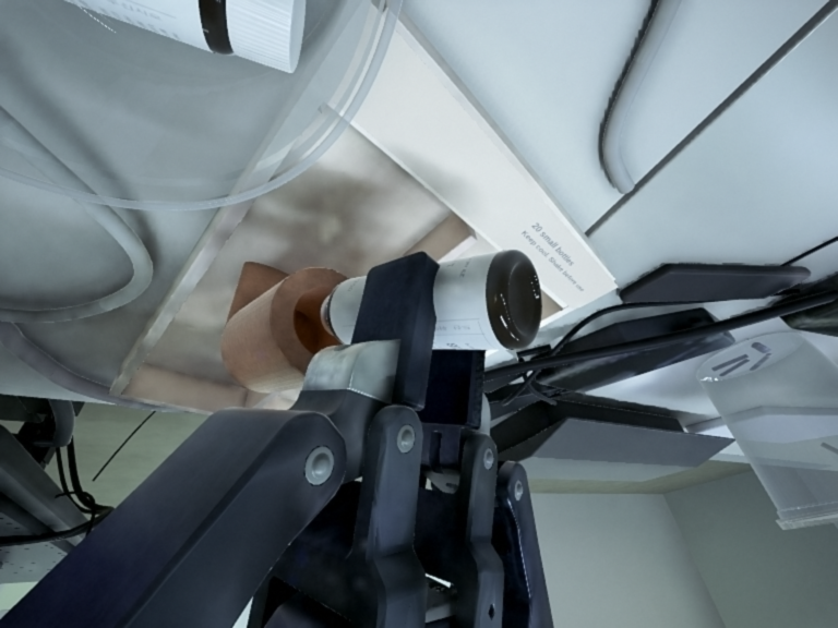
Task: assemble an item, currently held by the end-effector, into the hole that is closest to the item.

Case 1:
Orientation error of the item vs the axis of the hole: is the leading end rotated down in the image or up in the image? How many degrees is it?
Up, 11 deg
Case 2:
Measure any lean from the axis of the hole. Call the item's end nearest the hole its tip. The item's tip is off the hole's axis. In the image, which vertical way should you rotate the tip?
Down
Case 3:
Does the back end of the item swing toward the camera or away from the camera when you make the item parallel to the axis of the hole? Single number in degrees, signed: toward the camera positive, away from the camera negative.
+1
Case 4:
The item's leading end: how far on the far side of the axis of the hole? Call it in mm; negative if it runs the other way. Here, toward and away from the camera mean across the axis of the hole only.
-3.2
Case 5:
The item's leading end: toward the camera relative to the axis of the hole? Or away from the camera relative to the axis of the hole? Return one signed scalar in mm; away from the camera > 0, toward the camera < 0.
-3.2
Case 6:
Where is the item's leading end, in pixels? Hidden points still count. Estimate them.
[339, 314]
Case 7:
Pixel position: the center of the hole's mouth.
[329, 322]
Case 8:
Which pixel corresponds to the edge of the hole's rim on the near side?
[297, 335]
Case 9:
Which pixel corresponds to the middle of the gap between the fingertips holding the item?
[430, 285]
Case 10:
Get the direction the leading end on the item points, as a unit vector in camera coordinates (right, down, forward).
[-0.77, 0.05, 0.64]
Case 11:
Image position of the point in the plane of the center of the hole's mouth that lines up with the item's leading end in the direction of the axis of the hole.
[321, 322]
